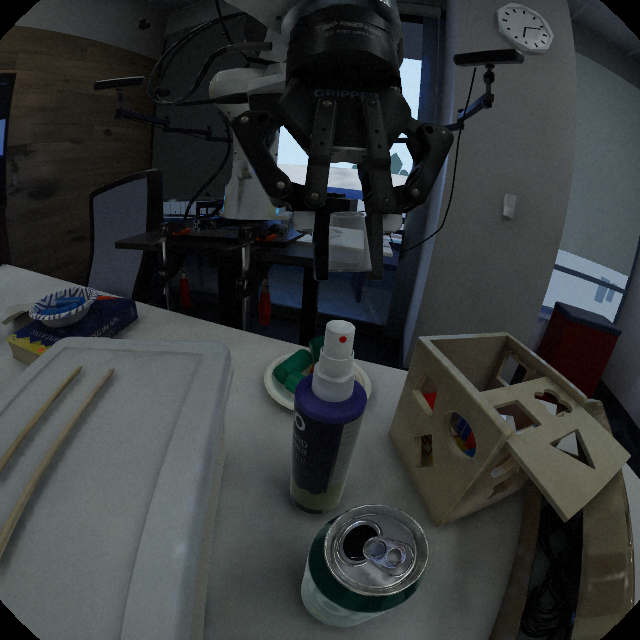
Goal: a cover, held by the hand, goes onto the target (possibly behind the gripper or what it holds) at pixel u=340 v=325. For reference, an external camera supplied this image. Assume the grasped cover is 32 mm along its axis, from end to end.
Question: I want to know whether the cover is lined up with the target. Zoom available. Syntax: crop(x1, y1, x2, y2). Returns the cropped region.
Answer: crop(260, 200, 450, 390)
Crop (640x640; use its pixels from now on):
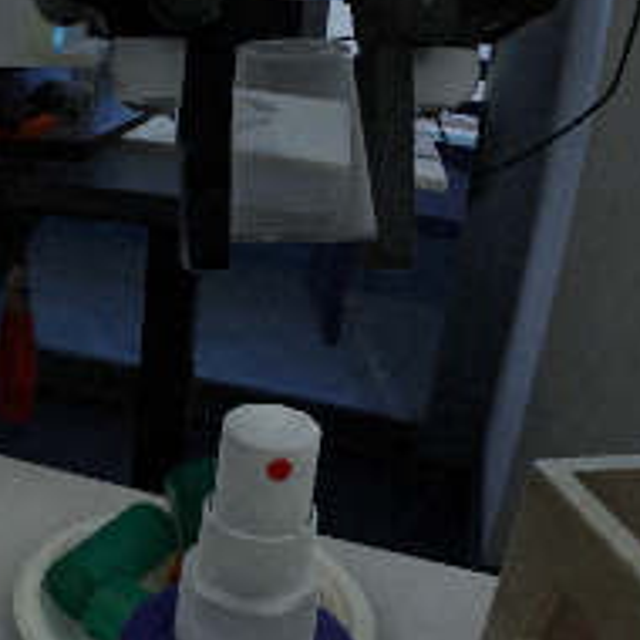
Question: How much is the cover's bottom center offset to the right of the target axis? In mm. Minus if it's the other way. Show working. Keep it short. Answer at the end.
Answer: Bottom at (298, 237), target at (272, 423)
Gap along the axis ≈ 34.4 mm
Pushed straight on, it lands at (273, 424)
Its miss has a component of 0.6 px to the right
Scale that way ≈ 5.63 px/mm
Offset = 0.6 / 5.63 = 0.1 mm
Answer: 0.1
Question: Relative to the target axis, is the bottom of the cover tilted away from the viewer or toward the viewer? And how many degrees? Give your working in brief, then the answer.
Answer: If it were straight, the cover would be seen about 75° from end-on
It's seen about 87° from end-on
Its rear end leans 87 - 75 = 12° away from the viewer, so its bottom points toward the viewer
Answer: Toward, 12 degrees
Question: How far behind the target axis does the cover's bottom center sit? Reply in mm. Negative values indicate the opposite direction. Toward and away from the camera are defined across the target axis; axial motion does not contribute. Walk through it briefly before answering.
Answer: Bottom at (298, 237), target at (272, 423)
Gap along the axis ≈ 34.4 mm
Pushed straight on, it lands at (273, 424)
Its miss has a component of 1.1 px toward the viewer
Scale that way ≈ 2.48 px/mm
Offset = 1.1 / 2.48 = 0.4 mm
Answer: -0.4
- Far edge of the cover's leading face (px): (300, 233)
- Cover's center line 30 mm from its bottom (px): (293, 56)
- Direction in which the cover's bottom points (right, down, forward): [0.03, 0.98, 0.22]
